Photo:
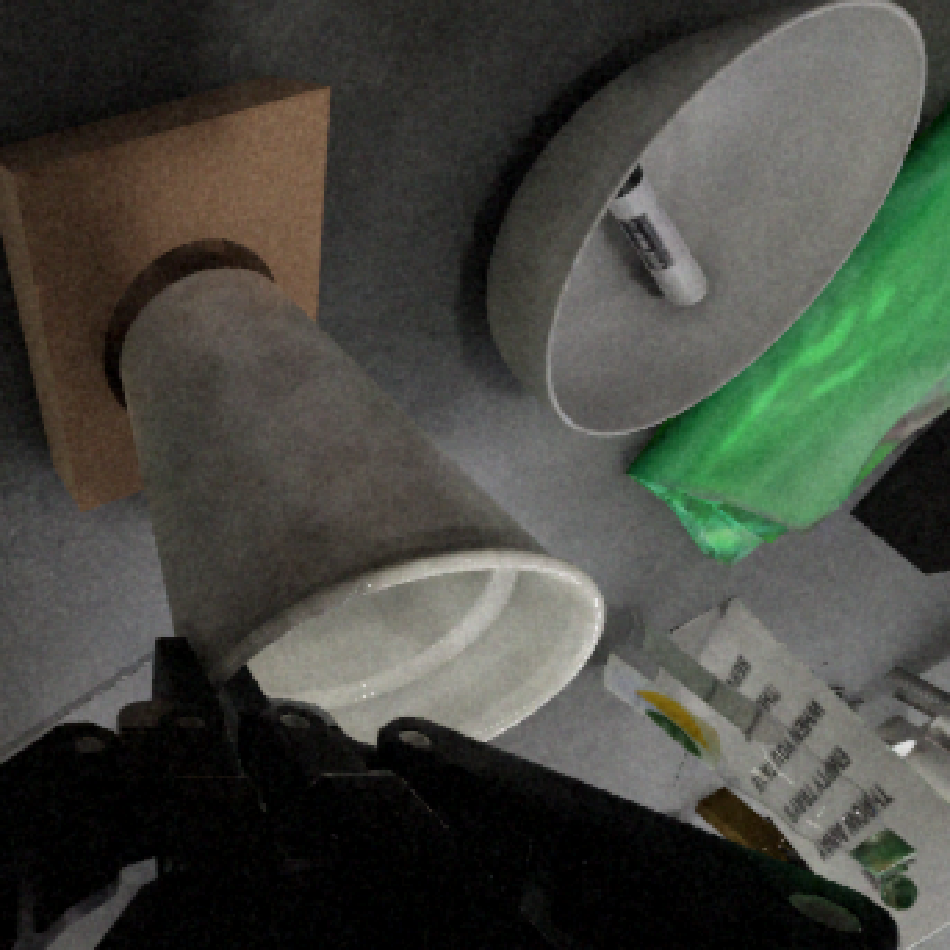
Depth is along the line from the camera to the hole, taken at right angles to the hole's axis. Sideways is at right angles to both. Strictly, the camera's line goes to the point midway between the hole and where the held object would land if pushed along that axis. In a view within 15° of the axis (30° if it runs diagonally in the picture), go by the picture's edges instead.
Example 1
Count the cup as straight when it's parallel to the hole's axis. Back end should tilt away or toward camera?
away
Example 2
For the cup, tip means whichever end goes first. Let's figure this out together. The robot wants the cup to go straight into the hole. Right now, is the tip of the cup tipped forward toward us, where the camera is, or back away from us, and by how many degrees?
Back away from us, 3 degrees.
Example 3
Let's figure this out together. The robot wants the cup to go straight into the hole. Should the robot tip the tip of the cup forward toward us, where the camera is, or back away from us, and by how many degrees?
Forward toward us, 3 degrees.
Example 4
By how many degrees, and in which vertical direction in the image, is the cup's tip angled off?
13° up
